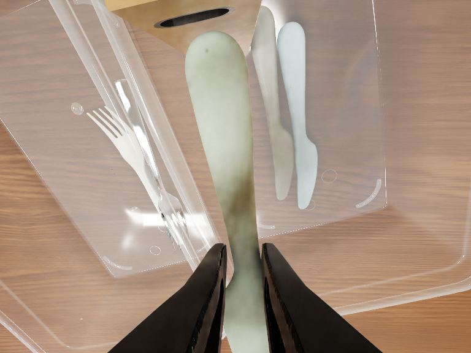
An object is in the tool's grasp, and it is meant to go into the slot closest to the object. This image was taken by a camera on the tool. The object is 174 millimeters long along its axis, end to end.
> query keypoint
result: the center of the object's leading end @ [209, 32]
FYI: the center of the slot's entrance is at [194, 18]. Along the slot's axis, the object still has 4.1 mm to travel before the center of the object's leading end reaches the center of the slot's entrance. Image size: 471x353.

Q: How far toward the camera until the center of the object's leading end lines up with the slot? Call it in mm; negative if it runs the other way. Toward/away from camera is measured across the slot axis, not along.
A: 3
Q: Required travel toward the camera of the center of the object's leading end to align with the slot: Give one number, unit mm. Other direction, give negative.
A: 3
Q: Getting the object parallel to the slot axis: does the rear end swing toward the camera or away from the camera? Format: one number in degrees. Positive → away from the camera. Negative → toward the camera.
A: 11.0
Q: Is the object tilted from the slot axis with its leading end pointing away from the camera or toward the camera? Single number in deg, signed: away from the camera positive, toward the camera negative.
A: 11.0
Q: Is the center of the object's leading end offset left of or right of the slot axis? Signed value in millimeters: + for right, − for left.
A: 4
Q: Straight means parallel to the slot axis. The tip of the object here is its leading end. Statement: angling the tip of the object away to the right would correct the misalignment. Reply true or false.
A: false
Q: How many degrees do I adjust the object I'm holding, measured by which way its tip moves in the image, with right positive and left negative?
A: -1.8°
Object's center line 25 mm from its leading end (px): [221, 106]
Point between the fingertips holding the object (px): [243, 255]
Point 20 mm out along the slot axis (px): [208, 83]
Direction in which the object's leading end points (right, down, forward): [-0.16, -0.97, -0.19]
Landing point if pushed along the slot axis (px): [206, 18]
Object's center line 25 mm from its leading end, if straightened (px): [223, 106]
